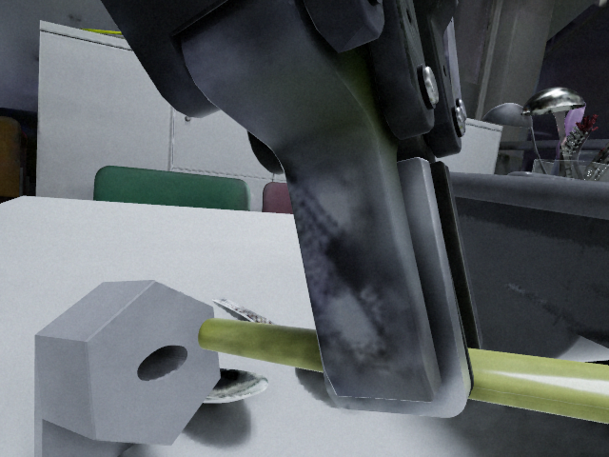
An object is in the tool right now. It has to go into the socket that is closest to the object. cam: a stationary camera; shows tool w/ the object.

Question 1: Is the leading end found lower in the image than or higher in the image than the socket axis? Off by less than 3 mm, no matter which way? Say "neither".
Higher
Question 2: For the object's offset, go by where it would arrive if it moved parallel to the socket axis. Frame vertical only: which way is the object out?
Toward the top
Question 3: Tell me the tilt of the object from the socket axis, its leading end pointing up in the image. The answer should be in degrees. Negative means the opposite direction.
3
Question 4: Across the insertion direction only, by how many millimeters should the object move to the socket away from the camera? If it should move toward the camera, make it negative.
+4.2 mm
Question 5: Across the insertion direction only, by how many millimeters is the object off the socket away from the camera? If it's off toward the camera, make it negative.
-4.2 mm
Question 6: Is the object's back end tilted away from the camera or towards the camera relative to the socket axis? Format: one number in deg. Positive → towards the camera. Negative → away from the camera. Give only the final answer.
-6
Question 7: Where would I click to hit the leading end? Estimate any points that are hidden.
(208, 332)
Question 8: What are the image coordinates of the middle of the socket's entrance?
(163, 362)
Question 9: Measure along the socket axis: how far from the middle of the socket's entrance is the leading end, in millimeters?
20.1 mm
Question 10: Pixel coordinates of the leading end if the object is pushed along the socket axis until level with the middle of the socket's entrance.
(158, 328)
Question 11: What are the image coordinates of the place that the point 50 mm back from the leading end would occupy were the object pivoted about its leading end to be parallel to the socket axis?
(415, 348)
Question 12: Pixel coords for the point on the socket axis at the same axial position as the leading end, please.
(215, 370)
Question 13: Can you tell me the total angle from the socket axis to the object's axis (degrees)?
7°
